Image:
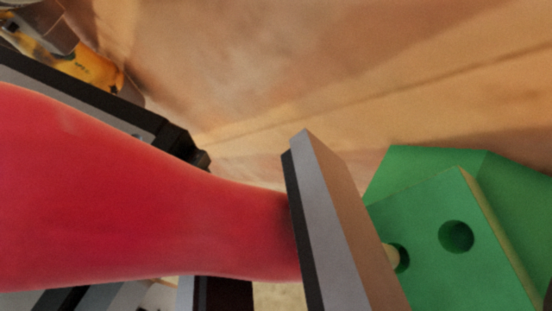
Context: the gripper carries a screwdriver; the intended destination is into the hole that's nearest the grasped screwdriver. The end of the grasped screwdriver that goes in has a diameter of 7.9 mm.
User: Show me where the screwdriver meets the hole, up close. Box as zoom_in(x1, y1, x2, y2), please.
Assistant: zoom_in(330, 200, 430, 300)
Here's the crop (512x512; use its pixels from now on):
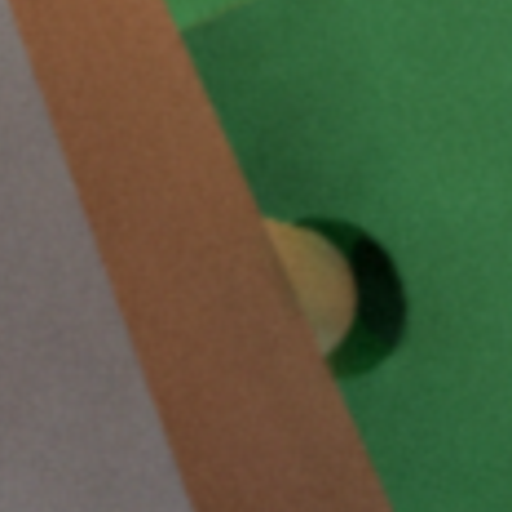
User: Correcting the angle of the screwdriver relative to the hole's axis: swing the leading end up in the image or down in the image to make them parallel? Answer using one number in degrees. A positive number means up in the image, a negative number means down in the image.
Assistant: 8
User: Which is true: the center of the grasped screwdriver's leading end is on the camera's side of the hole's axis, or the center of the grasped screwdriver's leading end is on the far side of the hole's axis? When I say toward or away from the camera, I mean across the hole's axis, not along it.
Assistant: Far side
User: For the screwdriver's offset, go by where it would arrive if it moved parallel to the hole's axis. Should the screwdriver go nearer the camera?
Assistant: Yes
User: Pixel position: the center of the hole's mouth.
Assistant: x=326, y=298
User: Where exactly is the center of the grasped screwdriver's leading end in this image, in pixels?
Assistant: x=294, y=294
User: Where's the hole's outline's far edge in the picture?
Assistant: x=252, y=309
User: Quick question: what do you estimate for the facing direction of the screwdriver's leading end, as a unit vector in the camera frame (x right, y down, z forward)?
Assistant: [0.64, 0.28, 0.72]
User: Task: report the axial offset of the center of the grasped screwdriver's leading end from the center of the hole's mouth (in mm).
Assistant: 0.7
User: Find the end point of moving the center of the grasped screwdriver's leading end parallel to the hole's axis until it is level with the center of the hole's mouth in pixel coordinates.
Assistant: x=298, y=293
